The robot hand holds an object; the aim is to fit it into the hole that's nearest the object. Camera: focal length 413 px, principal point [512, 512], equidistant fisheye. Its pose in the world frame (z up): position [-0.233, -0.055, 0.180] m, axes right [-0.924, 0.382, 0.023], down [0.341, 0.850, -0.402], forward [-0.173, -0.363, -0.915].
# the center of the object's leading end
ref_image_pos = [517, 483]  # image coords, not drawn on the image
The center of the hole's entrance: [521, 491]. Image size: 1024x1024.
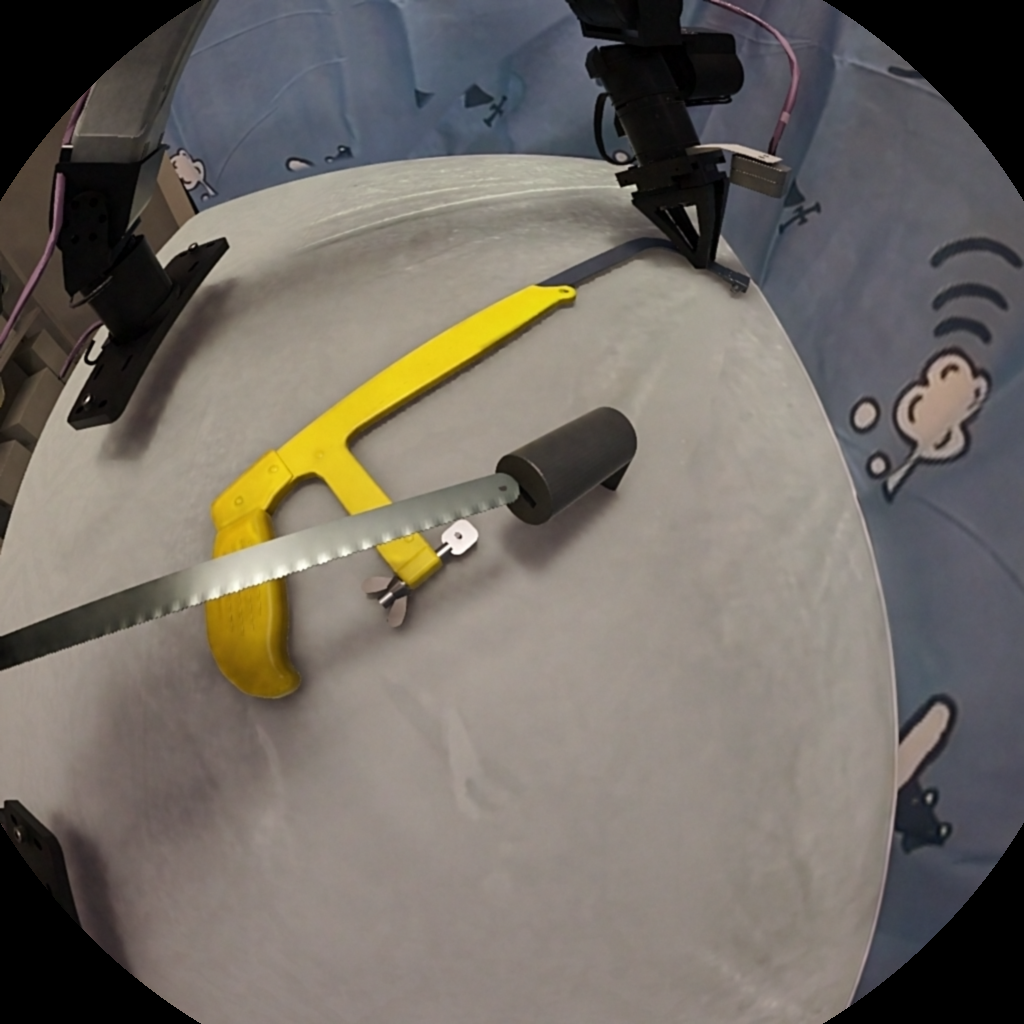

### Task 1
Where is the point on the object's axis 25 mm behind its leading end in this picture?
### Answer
[449, 504]
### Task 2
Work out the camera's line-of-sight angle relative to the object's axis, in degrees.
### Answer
60
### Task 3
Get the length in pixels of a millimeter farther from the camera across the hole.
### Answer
1.6
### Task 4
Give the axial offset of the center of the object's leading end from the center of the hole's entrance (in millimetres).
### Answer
5.4
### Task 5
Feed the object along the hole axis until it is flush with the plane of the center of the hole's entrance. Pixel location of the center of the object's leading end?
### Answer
[528, 477]
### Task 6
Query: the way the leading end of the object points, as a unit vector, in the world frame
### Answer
[-0.95, -0.08, -0.29]
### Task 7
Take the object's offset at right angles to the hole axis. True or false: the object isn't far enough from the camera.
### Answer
True
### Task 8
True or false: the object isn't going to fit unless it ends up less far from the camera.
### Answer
False
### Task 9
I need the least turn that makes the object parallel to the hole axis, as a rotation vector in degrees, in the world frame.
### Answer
[-4, -1, 13]
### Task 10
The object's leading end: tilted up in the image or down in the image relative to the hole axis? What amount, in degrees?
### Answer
13° down
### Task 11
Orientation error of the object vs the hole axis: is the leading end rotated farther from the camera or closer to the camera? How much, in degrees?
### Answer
5° closer
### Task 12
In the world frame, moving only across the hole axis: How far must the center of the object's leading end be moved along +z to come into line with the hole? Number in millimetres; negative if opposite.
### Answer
-7.7
